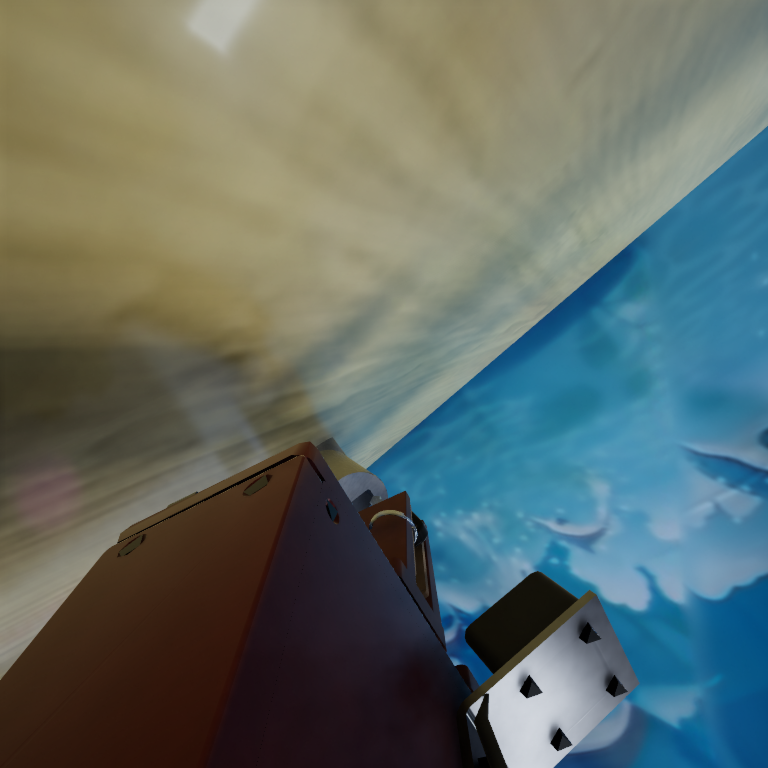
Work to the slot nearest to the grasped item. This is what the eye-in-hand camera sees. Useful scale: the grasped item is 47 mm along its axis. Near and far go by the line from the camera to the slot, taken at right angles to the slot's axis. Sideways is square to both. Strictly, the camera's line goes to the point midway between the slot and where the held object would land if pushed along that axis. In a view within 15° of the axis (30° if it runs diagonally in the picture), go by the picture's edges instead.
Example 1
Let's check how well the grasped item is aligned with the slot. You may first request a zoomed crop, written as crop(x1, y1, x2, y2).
crop(320, 450, 430, 560)
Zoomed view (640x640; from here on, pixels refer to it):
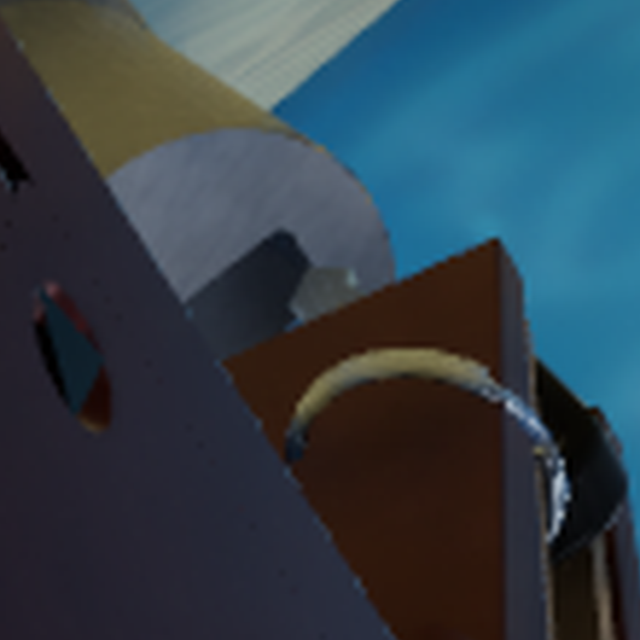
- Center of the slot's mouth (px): (211, 332)
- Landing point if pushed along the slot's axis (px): (298, 264)
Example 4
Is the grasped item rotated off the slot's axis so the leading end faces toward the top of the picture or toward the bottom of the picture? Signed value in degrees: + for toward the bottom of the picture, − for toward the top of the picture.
-10
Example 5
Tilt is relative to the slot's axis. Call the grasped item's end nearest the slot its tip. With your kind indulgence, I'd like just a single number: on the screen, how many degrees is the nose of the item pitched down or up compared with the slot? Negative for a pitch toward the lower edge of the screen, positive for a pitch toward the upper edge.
+10°
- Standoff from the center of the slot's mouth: 3 mm
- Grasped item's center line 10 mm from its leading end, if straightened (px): (375, 323)
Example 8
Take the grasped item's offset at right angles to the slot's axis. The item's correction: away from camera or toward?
Toward the camera.
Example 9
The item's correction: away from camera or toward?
Toward the camera.
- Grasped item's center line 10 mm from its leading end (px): (346, 333)
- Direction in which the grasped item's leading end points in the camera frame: [-0.25, -0.19, 0.95]
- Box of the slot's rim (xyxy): [91, 222, 328, 443]
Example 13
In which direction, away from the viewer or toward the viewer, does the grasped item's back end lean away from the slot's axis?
Toward
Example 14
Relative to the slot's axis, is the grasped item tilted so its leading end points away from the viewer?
Yes
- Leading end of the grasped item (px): (313, 276)
